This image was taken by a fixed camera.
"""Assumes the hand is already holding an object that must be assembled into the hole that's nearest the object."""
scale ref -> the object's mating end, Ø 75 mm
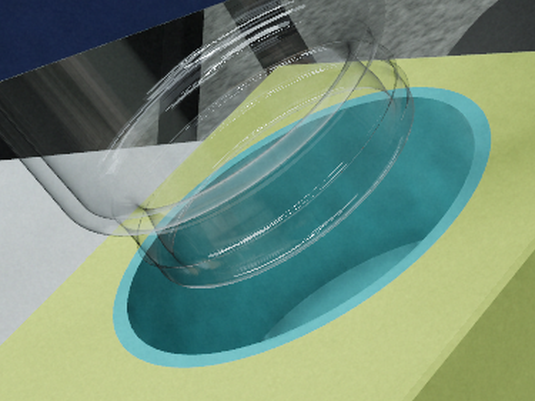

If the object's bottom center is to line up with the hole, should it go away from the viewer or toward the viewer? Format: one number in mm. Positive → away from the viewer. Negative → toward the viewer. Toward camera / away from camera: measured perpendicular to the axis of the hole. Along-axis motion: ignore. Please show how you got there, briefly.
Bottom at [286, 182], hole at [294, 218]
Gap along the axis ≈ 2.8 mm
Pushed straight in, it lands at [293, 193]
Its miss has a component of 21.7 px away from the viewer
Scale that way ≈ 2.21 px/mm
Offset = 21.7 / 2.21 = 9.8 mm
=> -9.8
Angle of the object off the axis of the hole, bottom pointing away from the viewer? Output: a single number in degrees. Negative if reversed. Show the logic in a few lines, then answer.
If it were straight, the object would be seen about 65° from end-on
It's seen about 66° from end-on
Its back end leans 66 - 65 = 1° away from the viewer, so its bottom points toward the viewer
=> -1
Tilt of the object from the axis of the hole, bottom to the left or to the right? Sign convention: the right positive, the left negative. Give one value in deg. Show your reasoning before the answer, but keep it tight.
Bottom at [286, 182]
30 mm back along its center line: [199, 69]
If it were straight, that would be at [210, 62]
The difference has a component of 13.4 px to the left
At about 5.22 px/mm, that's 13.4 / 5.22 = 2.6 mm
Its back end leans asin(2.6 / 30) = 5° that way, so its bottom points to the right
=> 5
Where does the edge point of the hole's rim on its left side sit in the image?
[128, 321]
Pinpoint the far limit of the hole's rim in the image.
[253, 151]
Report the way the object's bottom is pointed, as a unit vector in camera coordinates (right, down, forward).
[0.58, 0.72, 0.38]
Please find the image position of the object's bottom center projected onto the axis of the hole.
[287, 207]
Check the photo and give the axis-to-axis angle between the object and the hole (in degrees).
5°
